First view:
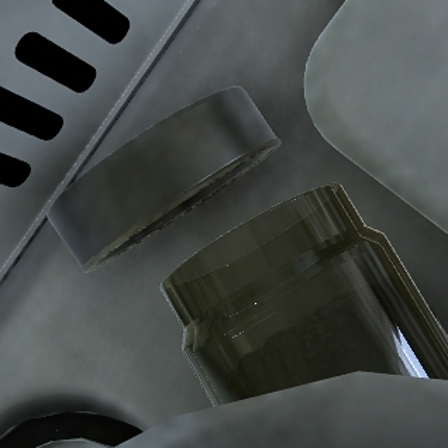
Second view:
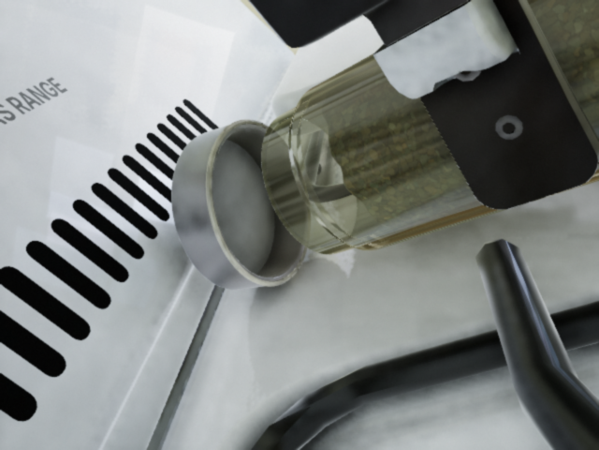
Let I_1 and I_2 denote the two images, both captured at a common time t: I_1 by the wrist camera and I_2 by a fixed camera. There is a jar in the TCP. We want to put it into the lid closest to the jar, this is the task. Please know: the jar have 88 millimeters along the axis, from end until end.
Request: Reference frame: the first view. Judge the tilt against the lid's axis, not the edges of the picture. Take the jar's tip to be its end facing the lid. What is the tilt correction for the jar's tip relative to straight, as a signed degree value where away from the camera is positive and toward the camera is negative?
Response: -9°

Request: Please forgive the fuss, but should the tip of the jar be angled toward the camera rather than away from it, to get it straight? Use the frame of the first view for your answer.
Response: Yes

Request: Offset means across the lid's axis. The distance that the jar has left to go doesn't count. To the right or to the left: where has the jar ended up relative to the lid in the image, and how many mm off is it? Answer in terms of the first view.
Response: To the right, 7.8 mm

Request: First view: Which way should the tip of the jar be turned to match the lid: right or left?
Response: Left

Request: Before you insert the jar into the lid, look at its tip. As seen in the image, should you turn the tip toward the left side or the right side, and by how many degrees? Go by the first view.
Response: The left side, 4 degrees

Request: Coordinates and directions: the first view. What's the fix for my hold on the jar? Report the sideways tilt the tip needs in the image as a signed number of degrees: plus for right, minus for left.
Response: -4°
